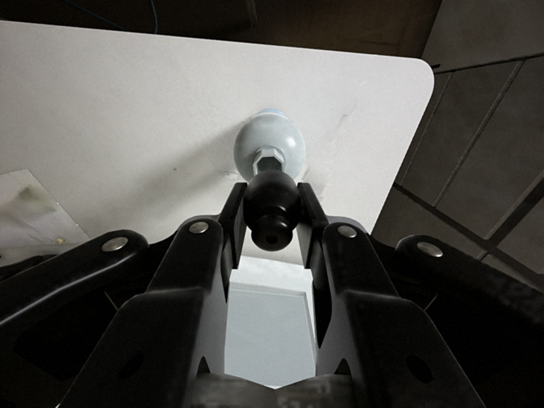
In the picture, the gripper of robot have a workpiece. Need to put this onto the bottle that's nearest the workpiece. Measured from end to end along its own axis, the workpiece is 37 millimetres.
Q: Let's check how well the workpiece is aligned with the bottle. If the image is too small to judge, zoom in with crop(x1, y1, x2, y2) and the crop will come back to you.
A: crop(200, 140, 320, 260)
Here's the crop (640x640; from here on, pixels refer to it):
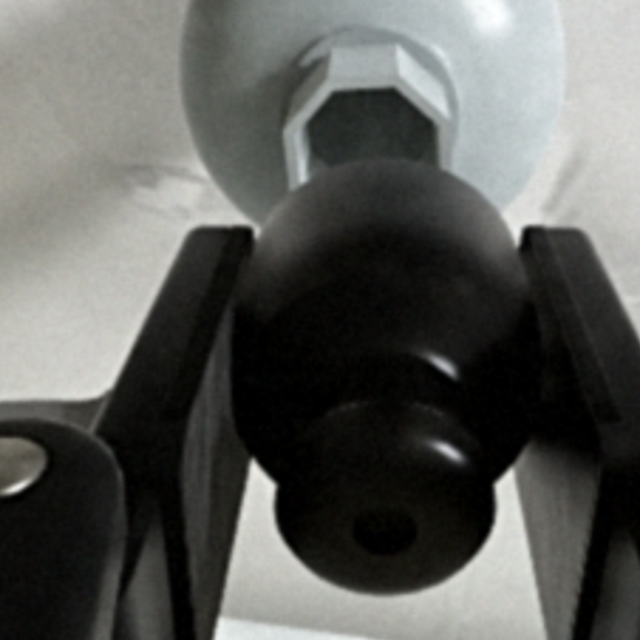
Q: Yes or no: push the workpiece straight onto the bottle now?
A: No. Move the workpiece 1.9 mm to the left and 3.0 mm nearer to the camera. Then guide it straight on.
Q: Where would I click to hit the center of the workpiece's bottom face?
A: [385, 284]
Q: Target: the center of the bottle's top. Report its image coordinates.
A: [369, 159]
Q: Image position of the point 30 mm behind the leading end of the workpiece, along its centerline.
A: [385, 469]
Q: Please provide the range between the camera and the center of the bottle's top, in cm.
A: 11.9 cm
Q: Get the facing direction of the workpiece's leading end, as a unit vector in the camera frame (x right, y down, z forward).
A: [0.00, -0.51, 0.86]
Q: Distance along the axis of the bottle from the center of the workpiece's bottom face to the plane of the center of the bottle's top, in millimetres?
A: 28.8 mm
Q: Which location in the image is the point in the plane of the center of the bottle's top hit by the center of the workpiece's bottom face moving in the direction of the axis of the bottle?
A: [383, 182]
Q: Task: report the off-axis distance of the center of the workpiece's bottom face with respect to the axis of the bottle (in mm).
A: 3.6 mm
